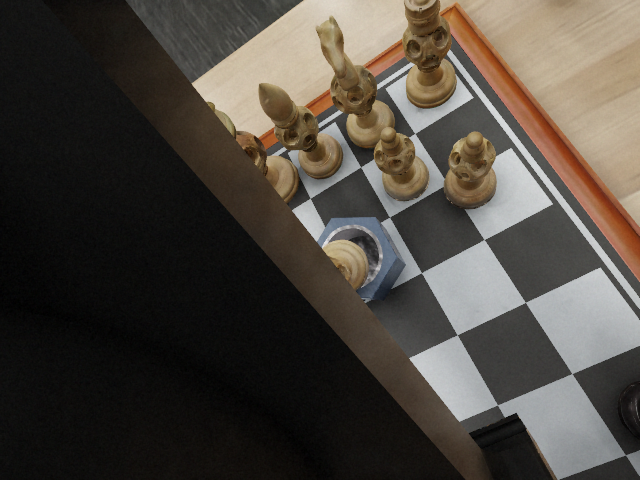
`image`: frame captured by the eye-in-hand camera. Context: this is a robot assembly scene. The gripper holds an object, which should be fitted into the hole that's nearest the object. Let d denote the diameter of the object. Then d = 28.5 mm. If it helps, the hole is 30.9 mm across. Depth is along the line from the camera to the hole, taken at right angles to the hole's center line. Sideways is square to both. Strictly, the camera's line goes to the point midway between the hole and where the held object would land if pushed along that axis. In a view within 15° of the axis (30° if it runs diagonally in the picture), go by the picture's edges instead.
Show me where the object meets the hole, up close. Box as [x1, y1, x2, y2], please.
[280, 210, 420, 350]
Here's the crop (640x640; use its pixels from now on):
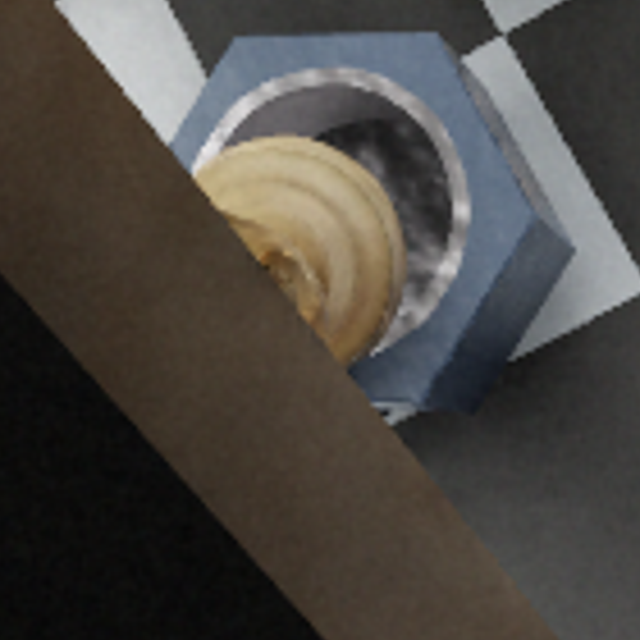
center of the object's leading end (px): (284, 259)
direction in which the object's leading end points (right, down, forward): [0.23, -0.07, 0.97]
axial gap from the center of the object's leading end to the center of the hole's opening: 5.1 mm
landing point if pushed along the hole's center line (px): (297, 264)
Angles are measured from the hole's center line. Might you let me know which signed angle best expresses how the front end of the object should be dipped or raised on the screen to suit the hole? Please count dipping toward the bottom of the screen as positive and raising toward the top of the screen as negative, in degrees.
+10°
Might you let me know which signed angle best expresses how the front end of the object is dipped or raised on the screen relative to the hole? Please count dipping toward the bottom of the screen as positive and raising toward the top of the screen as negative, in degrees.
-10°
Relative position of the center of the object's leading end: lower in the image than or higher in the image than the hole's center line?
lower
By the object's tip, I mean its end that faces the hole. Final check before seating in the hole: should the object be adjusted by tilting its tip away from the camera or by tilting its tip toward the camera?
It should be adjusted by tilting its tip 12° toward the camera.
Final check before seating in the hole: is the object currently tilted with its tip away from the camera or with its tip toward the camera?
It is tilted with its tip 12° away from the camera.
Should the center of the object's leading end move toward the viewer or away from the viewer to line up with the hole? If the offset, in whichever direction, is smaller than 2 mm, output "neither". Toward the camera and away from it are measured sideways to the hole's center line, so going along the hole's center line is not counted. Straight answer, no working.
neither
